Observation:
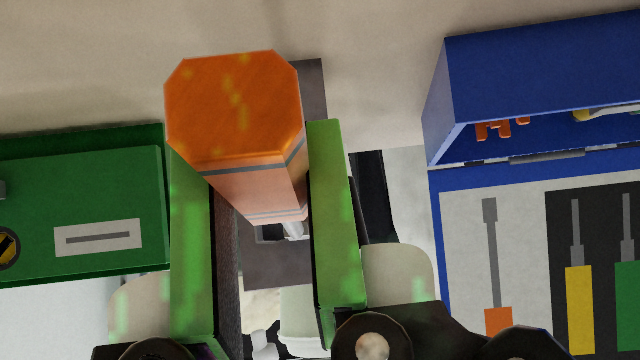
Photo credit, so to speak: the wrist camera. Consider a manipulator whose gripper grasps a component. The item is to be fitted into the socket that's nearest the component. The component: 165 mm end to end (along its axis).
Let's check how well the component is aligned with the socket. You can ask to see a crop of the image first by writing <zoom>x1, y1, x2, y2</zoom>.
<zoom>230, 150, 380, 300</zoom>
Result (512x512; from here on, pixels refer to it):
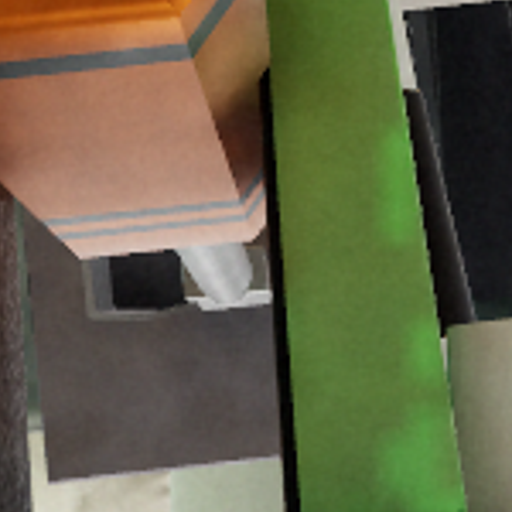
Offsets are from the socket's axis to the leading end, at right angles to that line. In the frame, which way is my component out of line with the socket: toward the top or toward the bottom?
bottom
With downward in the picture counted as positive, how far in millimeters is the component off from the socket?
+3.0 mm
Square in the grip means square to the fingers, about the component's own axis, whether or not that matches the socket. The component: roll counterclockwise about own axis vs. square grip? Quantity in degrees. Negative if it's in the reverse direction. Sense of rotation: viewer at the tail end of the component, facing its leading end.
-1
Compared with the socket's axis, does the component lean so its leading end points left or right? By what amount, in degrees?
right, 2°
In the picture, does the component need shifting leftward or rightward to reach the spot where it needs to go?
It needs shifting leftward.
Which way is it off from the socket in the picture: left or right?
Right
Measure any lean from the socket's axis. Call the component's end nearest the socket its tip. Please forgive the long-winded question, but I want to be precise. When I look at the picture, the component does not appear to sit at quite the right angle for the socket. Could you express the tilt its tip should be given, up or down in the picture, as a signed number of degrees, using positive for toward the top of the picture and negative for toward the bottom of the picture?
+7°
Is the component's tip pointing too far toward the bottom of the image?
Yes
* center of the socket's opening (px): (143, 273)
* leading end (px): (237, 298)
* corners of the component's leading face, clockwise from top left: (199, 294), (273, 286), (275, 303), (200, 311)
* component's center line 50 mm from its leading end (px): (208, 242)
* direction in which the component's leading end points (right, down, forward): [0.02, 0.20, 0.98]
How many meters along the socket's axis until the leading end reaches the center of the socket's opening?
Can't tell exactly when looking along the axis: about 0.0000 to 0.0210 m. A side view would settle it.
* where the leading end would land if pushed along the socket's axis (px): (237, 298)
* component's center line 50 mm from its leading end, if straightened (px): (225, 304)
